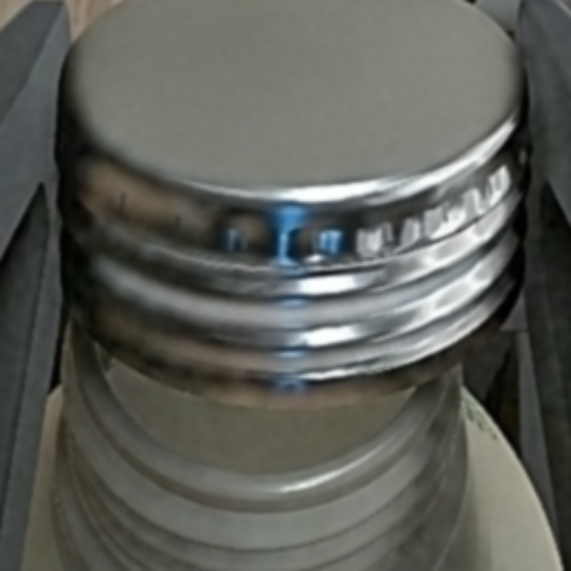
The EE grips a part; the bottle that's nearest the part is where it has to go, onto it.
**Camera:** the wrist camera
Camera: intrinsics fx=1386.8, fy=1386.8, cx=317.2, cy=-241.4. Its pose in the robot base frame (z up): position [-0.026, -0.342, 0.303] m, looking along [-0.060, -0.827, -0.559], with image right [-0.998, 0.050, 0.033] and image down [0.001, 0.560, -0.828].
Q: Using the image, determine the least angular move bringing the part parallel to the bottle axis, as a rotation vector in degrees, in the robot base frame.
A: [-17, 0, 0]
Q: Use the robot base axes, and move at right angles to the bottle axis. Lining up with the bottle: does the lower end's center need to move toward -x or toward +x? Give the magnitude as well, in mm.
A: +x, 2 mm
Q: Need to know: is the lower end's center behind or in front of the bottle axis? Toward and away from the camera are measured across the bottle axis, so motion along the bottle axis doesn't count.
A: Behind
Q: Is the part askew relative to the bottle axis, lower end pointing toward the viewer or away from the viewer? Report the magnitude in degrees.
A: Toward, 17 degrees
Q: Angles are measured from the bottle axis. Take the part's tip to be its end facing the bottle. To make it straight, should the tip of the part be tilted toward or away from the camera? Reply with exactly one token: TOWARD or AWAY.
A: AWAY
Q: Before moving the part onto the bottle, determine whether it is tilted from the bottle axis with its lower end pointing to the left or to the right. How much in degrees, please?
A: Right, 1 degree
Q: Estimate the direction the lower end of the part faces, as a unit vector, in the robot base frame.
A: [-0.01, 0.29, -0.96]
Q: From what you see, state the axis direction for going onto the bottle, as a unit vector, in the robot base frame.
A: [0.00, 0.00, -1.00]
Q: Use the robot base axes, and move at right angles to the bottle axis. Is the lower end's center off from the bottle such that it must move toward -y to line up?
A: No
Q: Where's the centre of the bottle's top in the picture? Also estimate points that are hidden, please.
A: [264, 302]
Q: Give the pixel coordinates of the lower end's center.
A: [292, 238]
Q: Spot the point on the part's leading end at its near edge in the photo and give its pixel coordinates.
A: [288, 409]
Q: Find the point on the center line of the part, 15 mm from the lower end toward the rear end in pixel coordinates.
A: [293, 77]
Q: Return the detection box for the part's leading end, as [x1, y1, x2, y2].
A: [57, 113, 525, 409]
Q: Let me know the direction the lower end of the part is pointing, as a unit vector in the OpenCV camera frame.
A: [-0.01, 0.96, 0.29]
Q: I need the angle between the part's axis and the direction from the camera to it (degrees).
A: 54 degrees
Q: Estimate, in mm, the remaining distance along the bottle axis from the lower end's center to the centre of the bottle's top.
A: 7 mm
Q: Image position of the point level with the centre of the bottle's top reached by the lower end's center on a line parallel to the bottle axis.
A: [290, 292]
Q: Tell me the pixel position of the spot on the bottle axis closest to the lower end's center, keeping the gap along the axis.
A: [266, 248]
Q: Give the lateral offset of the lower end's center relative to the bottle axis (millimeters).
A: 2 mm
